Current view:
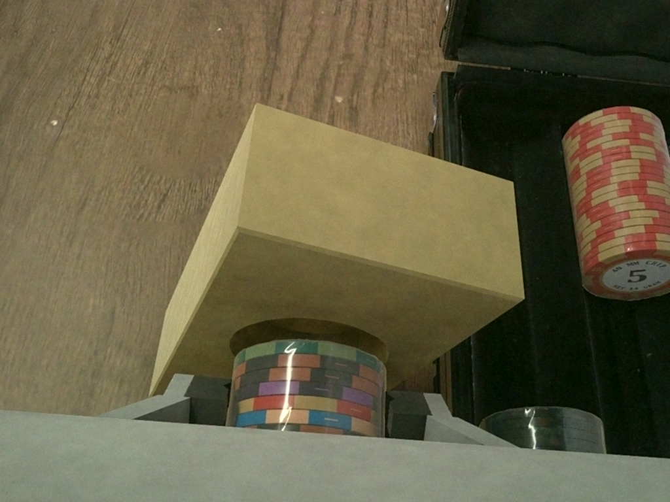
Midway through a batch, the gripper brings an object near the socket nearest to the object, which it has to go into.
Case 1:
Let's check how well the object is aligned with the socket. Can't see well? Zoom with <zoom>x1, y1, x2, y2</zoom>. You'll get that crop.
<zoom>150, 172, 480, 502</zoom>
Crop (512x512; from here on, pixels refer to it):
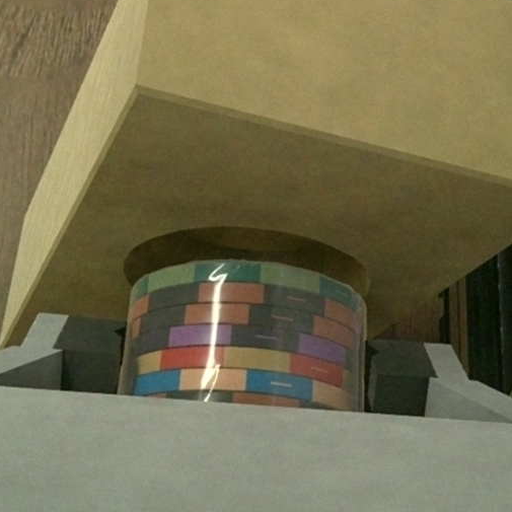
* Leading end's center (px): (249, 299)
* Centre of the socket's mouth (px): (247, 280)
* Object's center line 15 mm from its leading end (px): (242, 385)
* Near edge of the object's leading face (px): (252, 256)
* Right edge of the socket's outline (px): (371, 289)
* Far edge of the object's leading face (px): (246, 334)
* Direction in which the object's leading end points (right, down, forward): [0.06, -0.88, 0.48]
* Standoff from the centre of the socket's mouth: 1.6 mm
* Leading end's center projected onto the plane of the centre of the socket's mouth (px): (249, 290)
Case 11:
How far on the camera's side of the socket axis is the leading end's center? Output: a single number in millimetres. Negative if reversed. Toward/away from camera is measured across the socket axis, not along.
-4.8
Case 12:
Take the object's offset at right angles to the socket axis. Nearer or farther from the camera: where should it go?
nearer
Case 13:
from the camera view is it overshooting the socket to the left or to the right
to the right
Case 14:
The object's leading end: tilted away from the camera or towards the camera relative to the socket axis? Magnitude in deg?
Towards, 2 degrees
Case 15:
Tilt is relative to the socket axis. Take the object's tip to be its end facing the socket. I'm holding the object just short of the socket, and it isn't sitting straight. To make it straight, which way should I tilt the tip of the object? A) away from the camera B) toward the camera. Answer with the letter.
A
